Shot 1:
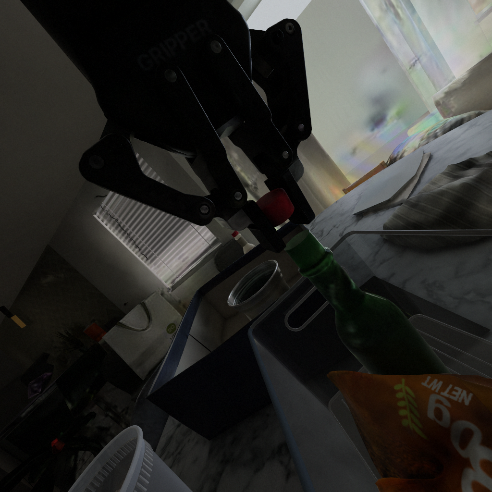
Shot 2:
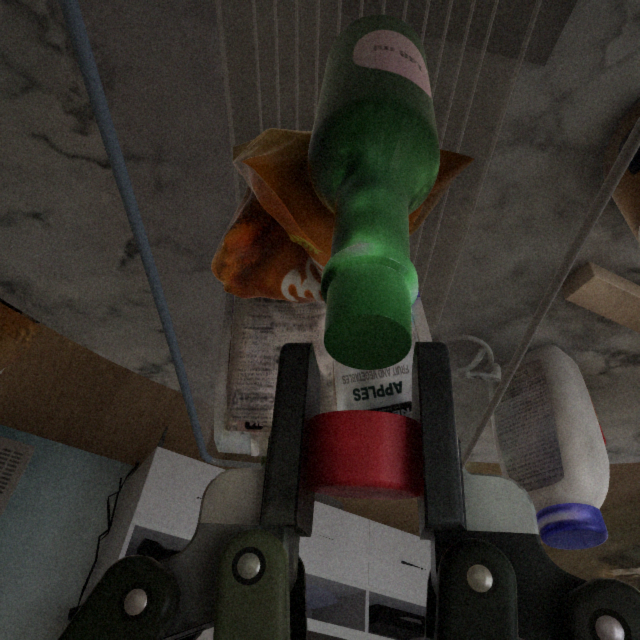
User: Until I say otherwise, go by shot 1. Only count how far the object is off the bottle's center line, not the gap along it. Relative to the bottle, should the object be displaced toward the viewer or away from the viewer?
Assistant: Away from the viewer
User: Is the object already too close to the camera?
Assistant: Yes
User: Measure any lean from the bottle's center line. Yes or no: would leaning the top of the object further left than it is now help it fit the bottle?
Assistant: yes
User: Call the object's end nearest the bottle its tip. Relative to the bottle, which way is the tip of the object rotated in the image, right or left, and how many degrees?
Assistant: Left, 6.3 degrees
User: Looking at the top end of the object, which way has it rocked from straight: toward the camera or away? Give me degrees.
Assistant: Toward the camera, 15.9°
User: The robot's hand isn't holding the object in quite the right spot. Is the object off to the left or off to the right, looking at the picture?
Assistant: It's off to the right.
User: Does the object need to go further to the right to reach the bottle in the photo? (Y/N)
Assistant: N
